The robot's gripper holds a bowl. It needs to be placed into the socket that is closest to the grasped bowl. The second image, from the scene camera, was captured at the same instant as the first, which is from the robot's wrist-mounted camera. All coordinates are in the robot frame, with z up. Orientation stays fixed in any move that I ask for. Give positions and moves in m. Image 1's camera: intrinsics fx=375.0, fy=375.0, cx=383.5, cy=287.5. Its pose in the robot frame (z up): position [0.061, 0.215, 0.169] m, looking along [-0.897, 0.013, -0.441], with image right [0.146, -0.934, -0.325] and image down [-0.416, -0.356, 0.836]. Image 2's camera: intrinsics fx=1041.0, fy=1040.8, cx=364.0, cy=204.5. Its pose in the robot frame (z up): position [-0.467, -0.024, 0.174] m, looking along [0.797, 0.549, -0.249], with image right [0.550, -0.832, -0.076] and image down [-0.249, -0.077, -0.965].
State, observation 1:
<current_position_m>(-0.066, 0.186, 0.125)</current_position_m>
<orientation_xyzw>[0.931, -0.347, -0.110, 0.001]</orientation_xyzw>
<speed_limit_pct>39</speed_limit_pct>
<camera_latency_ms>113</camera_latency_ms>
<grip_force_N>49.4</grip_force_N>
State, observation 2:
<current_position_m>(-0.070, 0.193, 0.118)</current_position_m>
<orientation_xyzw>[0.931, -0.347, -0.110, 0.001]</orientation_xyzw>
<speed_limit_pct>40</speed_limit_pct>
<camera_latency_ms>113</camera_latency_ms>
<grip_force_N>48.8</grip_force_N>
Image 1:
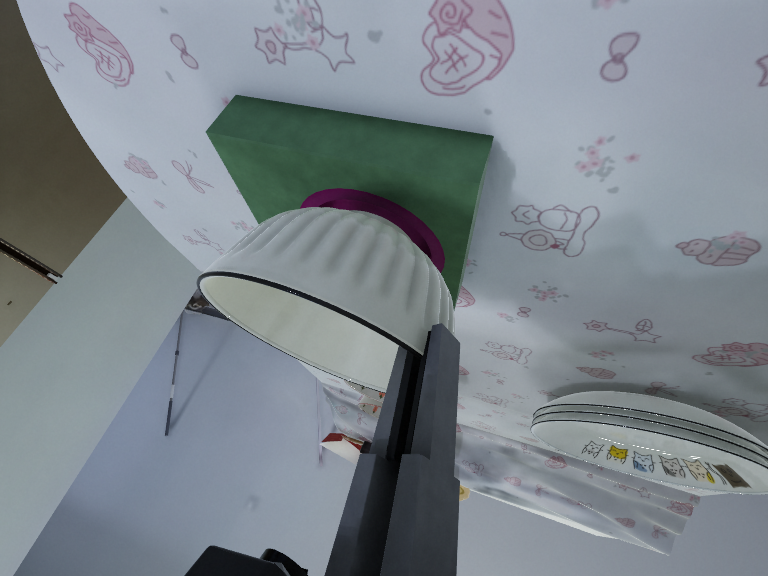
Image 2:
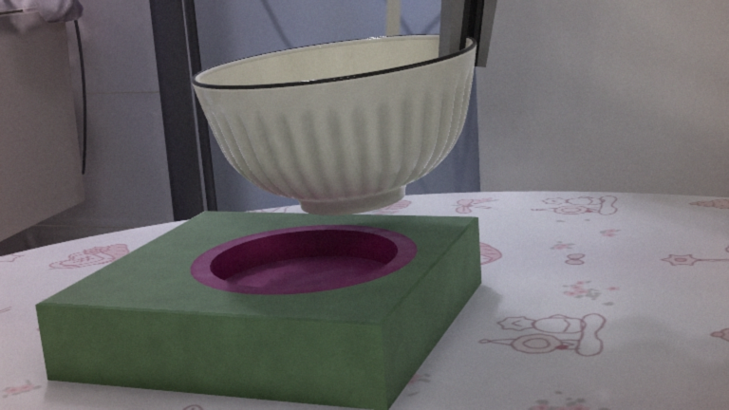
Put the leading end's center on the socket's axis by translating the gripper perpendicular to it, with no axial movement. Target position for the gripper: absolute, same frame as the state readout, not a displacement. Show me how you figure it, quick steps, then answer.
Now at (-0.070, 0.193, 0.118)
Move by (-0.033, 0.004, 0.000)
x: -0.070 - 0.033 = -0.103
y: 0.193 + 0.004 = 0.197
z: 0.118 + 0.000 = 0.118
Answer: (-0.103, 0.197, 0.118)
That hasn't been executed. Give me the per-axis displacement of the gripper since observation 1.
(-0.004, 0.007, -0.007)
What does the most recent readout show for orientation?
[0.931, -0.347, -0.110, 0.001]
